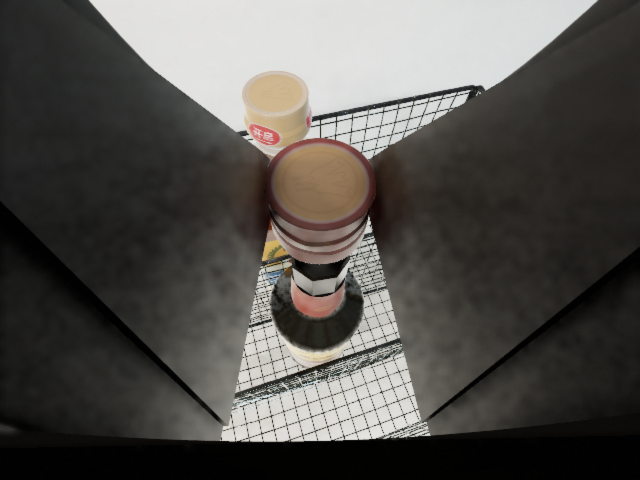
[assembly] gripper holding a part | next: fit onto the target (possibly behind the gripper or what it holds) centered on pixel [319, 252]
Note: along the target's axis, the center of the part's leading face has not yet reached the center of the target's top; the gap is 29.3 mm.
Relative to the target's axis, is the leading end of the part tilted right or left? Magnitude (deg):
0°

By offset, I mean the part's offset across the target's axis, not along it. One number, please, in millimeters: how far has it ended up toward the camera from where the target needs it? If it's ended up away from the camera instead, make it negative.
+2.5 mm

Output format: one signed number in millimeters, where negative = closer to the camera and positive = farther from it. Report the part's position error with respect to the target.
-2.5

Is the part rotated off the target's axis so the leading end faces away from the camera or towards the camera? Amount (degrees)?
1° away
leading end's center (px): (319, 223)
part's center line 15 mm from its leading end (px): (319, 199)
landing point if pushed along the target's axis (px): (318, 257)
